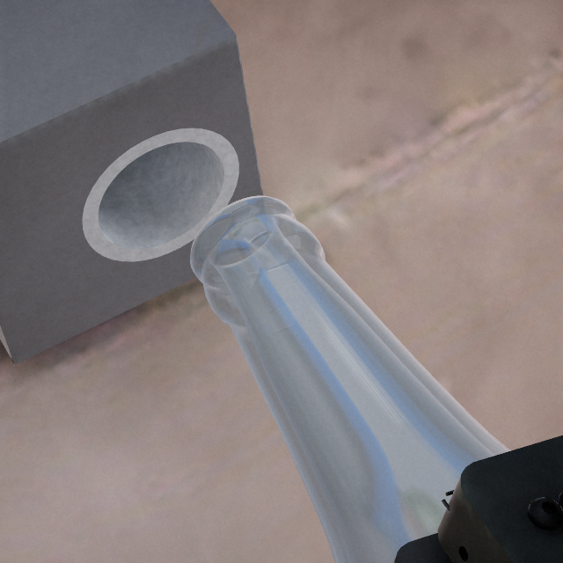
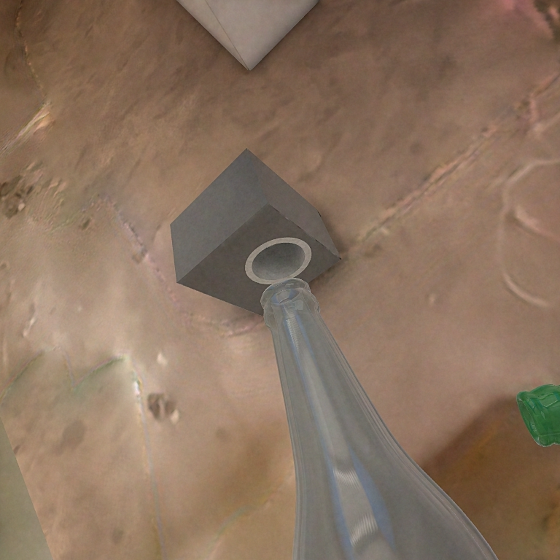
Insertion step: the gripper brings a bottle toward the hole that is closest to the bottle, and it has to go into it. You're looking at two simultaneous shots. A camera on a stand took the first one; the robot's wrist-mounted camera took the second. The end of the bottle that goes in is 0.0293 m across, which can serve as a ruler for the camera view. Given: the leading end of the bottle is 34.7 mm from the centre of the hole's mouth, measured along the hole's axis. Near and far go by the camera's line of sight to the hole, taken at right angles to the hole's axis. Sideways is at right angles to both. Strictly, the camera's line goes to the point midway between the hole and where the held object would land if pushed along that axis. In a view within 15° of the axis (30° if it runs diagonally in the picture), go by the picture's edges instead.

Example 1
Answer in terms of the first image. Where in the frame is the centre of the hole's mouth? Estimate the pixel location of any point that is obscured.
[161, 196]

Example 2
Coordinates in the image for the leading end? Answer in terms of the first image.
[237, 233]

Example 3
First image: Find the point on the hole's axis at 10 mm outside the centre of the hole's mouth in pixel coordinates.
[179, 222]

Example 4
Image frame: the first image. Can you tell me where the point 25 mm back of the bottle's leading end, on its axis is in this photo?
[288, 309]

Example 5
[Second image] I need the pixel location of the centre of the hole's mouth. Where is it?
[278, 262]

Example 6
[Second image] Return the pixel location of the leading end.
[284, 292]

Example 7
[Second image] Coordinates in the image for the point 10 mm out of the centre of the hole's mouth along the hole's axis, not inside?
[283, 274]

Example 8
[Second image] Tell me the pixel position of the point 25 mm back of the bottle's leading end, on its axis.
[298, 332]

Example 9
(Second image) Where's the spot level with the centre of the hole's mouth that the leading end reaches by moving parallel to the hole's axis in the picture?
[268, 246]

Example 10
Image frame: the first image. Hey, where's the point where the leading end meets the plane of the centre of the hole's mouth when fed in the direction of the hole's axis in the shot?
[173, 141]

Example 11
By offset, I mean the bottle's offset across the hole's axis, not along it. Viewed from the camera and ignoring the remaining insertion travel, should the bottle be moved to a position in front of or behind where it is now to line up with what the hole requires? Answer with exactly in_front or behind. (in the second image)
behind

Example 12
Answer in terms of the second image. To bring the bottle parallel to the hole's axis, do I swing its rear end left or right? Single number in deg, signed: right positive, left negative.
-1.1

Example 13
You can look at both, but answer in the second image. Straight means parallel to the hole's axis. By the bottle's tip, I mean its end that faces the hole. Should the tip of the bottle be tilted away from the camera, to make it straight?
Yes

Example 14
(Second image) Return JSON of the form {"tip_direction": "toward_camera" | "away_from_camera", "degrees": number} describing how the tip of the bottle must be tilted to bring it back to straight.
{"tip_direction": "away_from_camera", "degrees": 2.6}

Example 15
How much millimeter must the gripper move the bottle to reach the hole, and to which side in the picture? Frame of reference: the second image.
2.8 mm to the right
